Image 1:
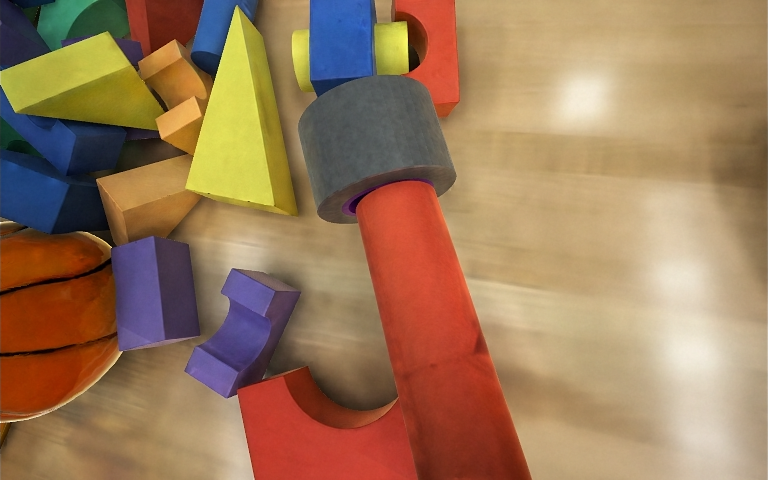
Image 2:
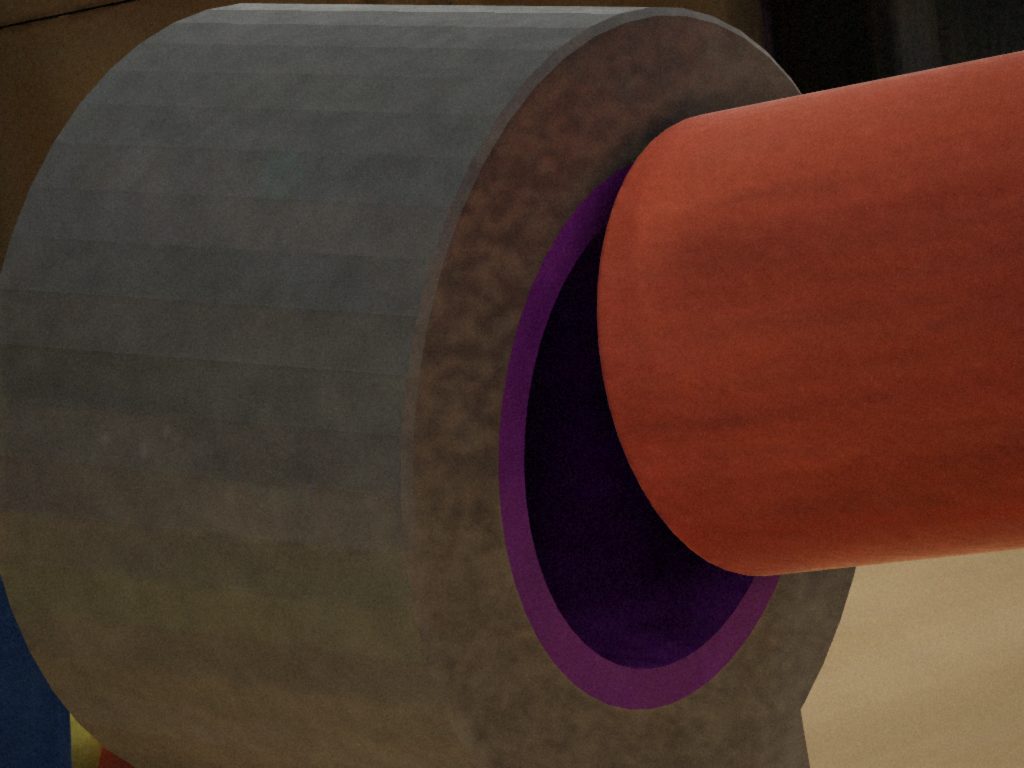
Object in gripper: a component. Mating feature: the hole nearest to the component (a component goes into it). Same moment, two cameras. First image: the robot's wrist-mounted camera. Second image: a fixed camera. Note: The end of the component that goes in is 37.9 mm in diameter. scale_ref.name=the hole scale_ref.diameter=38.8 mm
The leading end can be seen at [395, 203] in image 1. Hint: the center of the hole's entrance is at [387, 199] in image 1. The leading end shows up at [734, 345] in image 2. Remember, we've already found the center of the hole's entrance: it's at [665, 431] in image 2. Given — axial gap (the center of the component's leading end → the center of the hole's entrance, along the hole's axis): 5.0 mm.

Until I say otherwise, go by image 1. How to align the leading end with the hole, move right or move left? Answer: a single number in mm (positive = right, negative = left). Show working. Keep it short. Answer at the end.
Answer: Leading end at [395, 203], hole at [387, 199]
Gap along the axis ≈ 5.0 mm
Pushed straight in, it lands at [392, 193]
Its miss has a component of 6.4 px right
Scale that way ≈ 2.12 px/mm
Offset = 6.4 / 2.12 = 3.0 mm
Answer: -3.0
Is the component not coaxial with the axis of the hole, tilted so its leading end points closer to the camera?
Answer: No
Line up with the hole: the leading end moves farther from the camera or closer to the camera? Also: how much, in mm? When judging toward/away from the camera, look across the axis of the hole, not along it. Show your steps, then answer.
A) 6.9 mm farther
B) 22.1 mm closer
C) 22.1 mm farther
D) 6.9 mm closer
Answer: Image 1: leading end at [395, 203], hole at [387, 199]
Image 2: leading end at [734, 345], hole at [665, 431]
Let g be the gap along the axis, d the offset away from image 1's camera, and s the offset to the right in image 1
s ≈ 3.0 mm
In image 1 it looks 2.6 mm out along the axis: 0.95 g + 0.3 d = 2.6
In image 2 it looks -7.4 mm across the axis (down is positive): 0.98 d - 0.22 s = -7.4
Solving: g = 4.9 mm, d = -6.9 mm
Answer: A
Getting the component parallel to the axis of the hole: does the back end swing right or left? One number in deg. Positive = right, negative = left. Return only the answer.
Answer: 0
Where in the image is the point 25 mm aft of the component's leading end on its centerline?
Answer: [409, 252]
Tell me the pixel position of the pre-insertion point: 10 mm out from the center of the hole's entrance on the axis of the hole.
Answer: [393, 218]
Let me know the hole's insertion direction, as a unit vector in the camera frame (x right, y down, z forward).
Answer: [-0.26, -0.94, 0.21]
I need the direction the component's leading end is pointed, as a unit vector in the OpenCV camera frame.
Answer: [-0.23, -0.90, 0.38]
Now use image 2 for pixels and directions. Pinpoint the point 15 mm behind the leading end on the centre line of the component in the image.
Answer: [891, 321]
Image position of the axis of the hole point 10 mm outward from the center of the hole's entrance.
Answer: [770, 440]
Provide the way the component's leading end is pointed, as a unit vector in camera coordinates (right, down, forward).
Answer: [-0.78, 0.12, 0.61]
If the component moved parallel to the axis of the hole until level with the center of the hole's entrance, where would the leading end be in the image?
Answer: [682, 342]
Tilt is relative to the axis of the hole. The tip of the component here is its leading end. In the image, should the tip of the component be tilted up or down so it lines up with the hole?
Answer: up
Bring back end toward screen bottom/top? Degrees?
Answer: Toward screen bottom, 10°
